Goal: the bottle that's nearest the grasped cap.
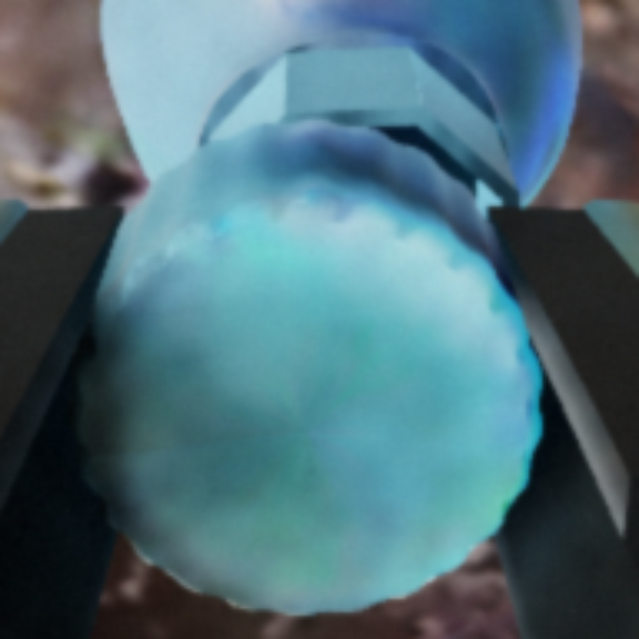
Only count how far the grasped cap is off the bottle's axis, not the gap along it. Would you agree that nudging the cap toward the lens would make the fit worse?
No

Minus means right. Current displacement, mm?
4.4 mm

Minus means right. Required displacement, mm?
-4.4 mm

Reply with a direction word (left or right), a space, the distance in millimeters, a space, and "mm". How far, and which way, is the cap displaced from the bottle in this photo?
left 4.4 mm

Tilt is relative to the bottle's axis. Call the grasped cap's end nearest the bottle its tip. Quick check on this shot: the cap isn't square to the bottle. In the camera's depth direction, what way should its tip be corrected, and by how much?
Toward the camera, 5°

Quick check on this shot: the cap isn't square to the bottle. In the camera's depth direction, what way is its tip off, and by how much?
Away from the camera, 5°
